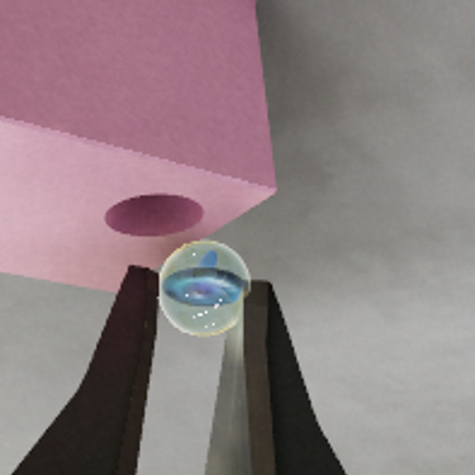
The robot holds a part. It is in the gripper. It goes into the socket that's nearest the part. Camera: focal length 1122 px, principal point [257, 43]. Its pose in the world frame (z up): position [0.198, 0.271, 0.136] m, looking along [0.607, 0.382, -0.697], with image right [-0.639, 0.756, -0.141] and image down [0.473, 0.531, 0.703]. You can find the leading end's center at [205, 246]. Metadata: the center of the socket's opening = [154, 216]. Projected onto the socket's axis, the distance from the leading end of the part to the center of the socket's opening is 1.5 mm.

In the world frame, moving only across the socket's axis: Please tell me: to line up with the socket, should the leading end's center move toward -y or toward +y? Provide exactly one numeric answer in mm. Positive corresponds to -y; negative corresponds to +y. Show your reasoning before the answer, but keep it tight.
Move to the right ≈ -7.3 mm, along [-0.62, 0.75, -0.24]
Move further from the camera ≈ -9.0 mm, along [0.79, 0.59, -0.19]
y: -7.3 × 0.75 + -9.0 × 0.59 = -10.8 mm
Answer: 10.8
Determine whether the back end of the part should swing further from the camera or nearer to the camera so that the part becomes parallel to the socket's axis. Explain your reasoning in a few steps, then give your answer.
Leading end at [205, 246]
10 mm back along its center line: [203, 306]
If it were straight, that would be at [210, 309]
The difference has a component of 2.4 px nearer to the camera
At about 2.4 px/mm, that's 2.4 / 2.4 = 1.0 mm
Its back end leans asin(1.0 / 10) = 6° that way, so its leading end points further from the camera
Answer: further
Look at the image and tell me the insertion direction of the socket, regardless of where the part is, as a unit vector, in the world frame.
[0.00, -0.31, -0.95]
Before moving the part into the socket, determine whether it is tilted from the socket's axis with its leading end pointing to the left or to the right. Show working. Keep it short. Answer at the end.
Leading end at [205, 246]
10 mm back along its center line: [203, 306]
If it were straight, that would be at [210, 309]
The difference has a component of 6.3 px to the left
At about 6.78 px/mm, that's 6.3 / 6.78 = 0.9 mm
Its back end leans asin(0.9 / 10) = 5° that way, so its leading end points to the right
Answer: right
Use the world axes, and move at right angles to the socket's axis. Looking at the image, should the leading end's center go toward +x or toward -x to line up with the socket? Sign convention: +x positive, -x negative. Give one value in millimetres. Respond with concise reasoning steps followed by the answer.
Move to the right ≈ -7.3 mm, along [-0.62, 0.75, -0.24]
Move further from the camera ≈ -9.0 mm, along [0.79, 0.59, -0.19]
x: -7.3 × -0.62 + -9.0 × 0.79 = -2.6 mm
Answer: -2.6
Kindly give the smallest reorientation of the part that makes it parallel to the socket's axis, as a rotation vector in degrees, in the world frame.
[-8, 1, 0]
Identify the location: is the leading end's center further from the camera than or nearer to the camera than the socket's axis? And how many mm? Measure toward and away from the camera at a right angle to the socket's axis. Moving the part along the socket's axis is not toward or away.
further, 9.0 mm
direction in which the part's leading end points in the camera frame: [-0.01, -0.77, 0.63]
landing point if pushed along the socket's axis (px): [204, 237]
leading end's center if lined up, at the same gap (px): [154, 225]
